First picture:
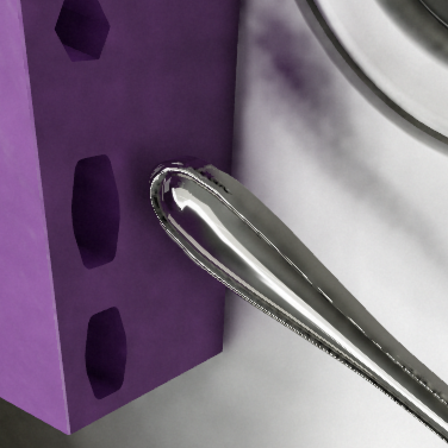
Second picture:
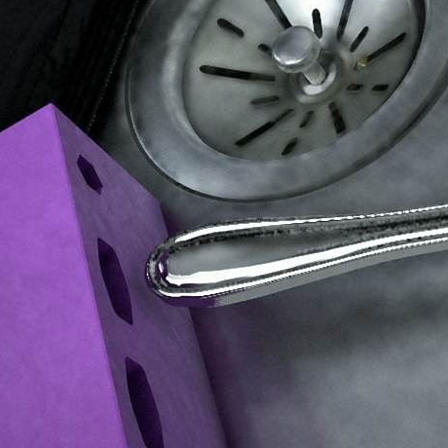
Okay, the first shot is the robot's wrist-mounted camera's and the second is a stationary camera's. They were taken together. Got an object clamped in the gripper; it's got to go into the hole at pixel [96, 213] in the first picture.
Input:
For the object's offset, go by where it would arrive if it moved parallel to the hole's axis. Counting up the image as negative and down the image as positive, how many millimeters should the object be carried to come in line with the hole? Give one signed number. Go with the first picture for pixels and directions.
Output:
+12.4 mm

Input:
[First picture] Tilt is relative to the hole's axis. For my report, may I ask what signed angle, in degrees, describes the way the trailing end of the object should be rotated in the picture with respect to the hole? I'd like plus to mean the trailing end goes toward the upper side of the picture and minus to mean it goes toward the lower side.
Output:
+14°

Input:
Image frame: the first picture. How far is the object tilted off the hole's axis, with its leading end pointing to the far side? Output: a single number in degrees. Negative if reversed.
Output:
-13

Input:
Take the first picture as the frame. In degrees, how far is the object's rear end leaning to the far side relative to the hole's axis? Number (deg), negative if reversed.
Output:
13

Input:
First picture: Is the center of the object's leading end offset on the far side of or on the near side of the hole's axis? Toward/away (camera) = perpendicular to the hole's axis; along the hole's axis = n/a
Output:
Far side
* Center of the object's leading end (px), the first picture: (156, 174)
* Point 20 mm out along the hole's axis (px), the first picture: (176, 252)
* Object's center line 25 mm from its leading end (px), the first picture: (251, 252)
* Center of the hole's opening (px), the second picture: (114, 280)
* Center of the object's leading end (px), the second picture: (149, 274)
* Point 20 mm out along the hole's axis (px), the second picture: (188, 240)
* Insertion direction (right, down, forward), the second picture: [-0.87, 0.48, 0.15]
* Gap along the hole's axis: 3.0 mm
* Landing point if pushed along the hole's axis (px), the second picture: (138, 280)
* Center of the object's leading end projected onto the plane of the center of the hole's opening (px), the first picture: (144, 168)
